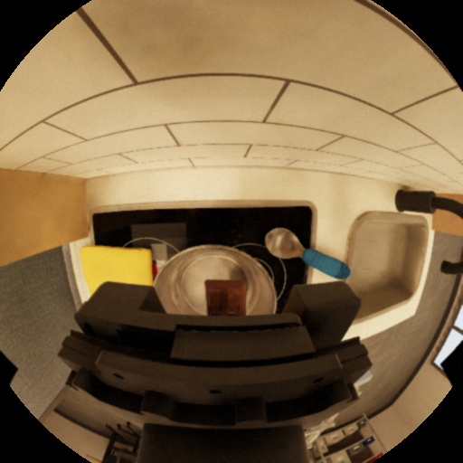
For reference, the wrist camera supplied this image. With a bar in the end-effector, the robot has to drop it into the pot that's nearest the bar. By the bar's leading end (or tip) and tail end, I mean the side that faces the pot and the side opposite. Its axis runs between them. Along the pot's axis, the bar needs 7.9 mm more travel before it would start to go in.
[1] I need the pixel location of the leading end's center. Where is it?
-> [226, 316]

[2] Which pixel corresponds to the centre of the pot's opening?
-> [213, 309]

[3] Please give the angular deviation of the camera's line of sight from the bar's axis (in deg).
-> 31

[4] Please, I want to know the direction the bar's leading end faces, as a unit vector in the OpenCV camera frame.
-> [0.07, -0.08, 0.99]

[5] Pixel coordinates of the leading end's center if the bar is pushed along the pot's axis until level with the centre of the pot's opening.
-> [226, 311]

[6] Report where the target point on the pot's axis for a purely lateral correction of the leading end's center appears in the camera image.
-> [213, 314]

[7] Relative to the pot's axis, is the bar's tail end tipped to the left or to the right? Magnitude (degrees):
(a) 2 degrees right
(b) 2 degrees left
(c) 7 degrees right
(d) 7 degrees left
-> d

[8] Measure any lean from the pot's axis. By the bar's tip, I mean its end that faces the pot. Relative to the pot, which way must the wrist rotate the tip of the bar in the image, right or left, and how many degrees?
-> Left, 7 degrees

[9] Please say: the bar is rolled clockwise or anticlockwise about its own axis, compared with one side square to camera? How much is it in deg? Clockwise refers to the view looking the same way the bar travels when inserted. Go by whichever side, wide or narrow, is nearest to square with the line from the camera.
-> 11 degrees anticlockwise

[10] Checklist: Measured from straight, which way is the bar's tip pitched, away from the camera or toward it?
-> The tip is pitched 4° away from the camera.

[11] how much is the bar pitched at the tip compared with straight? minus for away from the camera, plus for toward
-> -4°

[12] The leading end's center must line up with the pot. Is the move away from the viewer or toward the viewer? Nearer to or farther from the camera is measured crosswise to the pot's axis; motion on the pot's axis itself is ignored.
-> toward

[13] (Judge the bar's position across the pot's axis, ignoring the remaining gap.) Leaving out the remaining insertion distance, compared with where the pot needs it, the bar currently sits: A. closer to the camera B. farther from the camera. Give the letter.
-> B
